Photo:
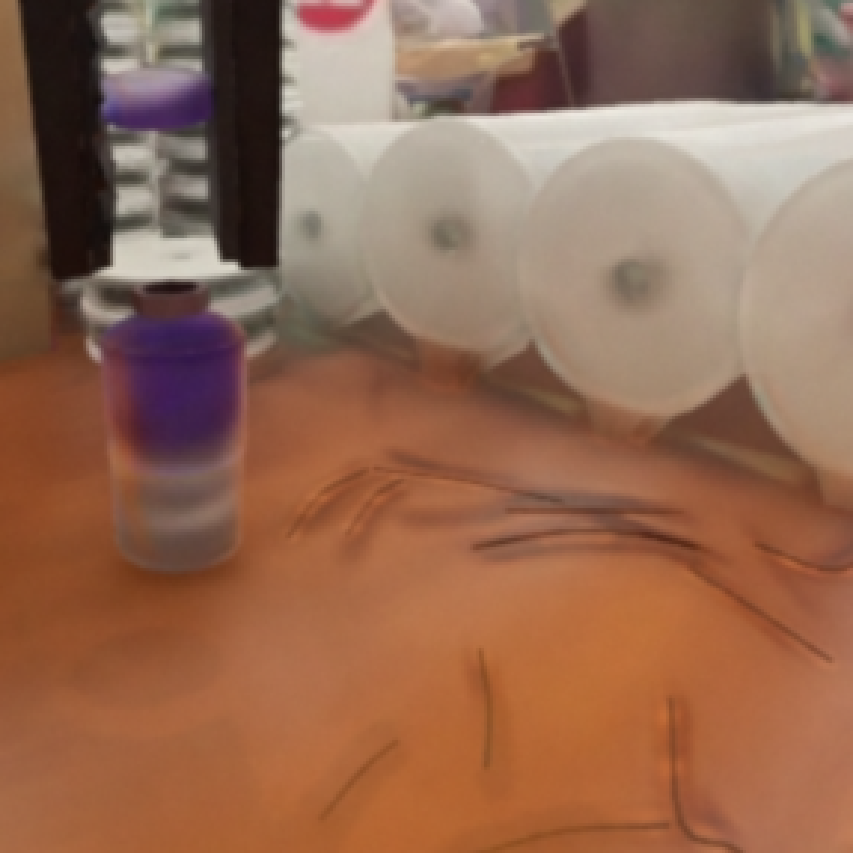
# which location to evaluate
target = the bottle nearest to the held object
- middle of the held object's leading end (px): (157, 119)
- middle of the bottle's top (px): (170, 287)
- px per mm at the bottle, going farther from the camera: 1.4
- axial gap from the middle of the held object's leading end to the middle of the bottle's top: 29.7 mm
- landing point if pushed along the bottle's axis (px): (166, 297)
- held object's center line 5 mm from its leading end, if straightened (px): (155, 88)
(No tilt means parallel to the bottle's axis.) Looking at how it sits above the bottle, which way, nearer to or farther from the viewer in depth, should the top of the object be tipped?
Away from the viewer
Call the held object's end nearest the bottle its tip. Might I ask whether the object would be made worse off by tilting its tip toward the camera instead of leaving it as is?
No
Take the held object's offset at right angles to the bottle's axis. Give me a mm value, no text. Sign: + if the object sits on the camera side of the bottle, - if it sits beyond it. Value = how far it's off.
6.5
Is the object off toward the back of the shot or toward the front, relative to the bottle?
Toward the front
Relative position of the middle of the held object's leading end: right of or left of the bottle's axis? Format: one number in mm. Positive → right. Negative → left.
-0.7
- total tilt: 13°
